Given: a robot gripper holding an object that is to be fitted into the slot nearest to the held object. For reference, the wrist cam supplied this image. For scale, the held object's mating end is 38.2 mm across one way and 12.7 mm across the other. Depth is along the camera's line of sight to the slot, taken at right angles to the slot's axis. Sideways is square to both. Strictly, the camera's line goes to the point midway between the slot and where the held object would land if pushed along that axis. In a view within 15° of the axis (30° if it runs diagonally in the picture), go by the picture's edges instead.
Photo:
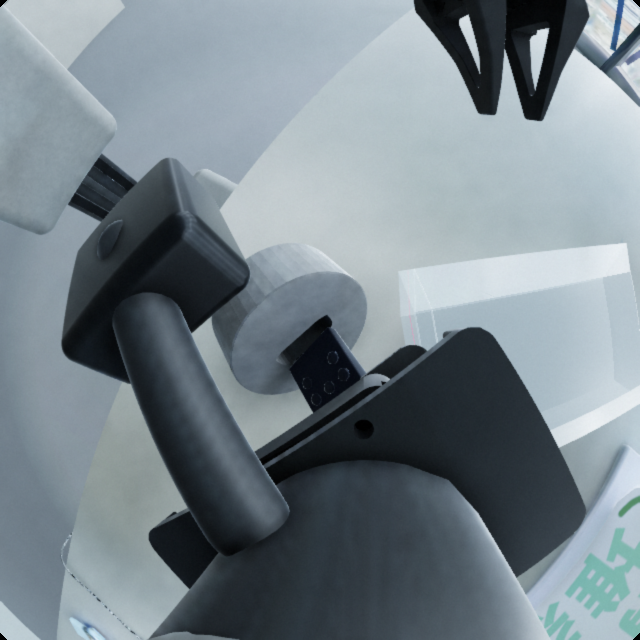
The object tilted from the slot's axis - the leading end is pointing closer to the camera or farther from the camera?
Closer
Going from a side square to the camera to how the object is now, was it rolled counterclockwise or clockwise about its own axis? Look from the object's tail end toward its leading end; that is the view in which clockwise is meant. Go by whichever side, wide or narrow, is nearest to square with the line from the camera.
Counterclockwise
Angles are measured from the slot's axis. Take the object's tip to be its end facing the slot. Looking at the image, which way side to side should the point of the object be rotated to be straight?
Left
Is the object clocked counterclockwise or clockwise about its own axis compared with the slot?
Counterclockwise
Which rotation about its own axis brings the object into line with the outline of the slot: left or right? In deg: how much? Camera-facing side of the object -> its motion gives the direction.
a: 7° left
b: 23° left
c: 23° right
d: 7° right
c
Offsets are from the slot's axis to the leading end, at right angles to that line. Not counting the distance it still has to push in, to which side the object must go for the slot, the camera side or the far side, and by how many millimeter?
To the camera side, 3.1 mm.
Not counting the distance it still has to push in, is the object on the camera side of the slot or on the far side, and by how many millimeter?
On the far side, 3.1 mm.
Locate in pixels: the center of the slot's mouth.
(305, 341)
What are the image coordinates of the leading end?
(311, 348)
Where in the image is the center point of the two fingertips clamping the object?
(365, 436)
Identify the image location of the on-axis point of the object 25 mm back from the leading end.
(333, 383)
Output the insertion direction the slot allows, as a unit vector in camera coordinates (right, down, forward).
[-0.51, -0.58, 0.63]
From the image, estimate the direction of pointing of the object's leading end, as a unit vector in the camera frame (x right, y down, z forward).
[-0.48, -0.73, 0.49]
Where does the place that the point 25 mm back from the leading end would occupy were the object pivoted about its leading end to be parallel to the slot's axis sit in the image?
(335, 378)
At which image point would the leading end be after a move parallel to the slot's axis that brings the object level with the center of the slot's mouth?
(307, 343)
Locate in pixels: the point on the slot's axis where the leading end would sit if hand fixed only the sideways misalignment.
(309, 346)
